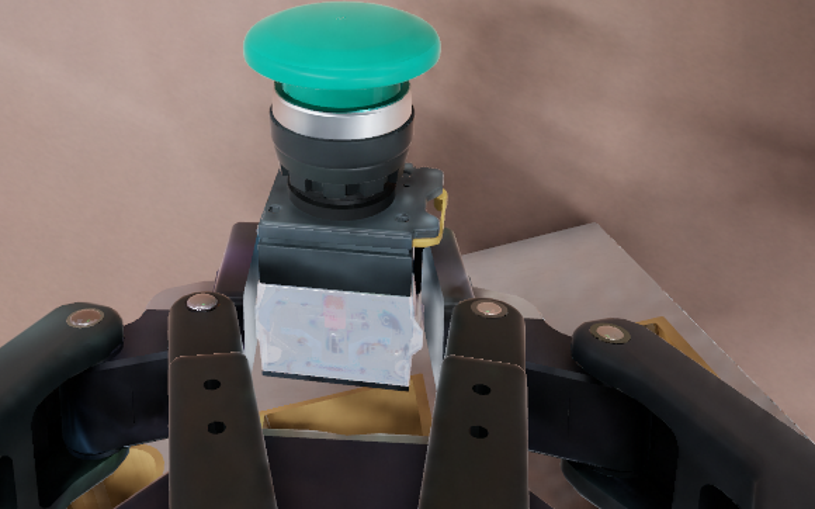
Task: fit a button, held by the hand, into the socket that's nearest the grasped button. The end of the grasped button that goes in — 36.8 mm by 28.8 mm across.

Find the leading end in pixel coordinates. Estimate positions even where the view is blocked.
(341, 341)
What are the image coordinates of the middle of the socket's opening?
(338, 434)
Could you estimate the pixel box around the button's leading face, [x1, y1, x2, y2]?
[262, 295, 412, 396]
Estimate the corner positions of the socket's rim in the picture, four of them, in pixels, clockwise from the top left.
(264, 414), (413, 379), (426, 457), (250, 497)
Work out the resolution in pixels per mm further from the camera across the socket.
2.5
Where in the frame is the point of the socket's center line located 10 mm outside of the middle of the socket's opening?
(326, 394)
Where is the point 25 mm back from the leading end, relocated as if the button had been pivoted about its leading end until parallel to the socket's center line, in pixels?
(312, 242)
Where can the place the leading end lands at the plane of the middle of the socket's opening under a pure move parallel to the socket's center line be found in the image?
(361, 410)
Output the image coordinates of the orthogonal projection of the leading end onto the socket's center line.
(316, 362)
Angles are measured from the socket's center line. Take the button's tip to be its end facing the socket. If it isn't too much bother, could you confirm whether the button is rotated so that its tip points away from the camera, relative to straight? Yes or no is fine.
Yes
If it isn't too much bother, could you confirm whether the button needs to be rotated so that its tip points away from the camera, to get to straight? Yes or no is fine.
No
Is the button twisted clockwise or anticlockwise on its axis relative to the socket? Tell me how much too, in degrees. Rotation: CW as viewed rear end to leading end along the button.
8.7° clockwise
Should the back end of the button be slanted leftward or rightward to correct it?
It should be slanted leftward.
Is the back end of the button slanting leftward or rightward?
It slants rightward.
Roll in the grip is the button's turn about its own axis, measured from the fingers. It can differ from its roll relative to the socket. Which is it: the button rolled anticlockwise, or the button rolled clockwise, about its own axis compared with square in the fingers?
clockwise
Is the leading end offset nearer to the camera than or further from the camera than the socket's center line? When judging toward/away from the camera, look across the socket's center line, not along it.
further
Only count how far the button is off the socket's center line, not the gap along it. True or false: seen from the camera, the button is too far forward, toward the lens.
False
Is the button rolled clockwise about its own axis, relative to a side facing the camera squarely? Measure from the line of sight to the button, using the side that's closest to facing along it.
yes
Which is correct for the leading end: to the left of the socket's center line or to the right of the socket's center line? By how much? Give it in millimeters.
6.8 mm right
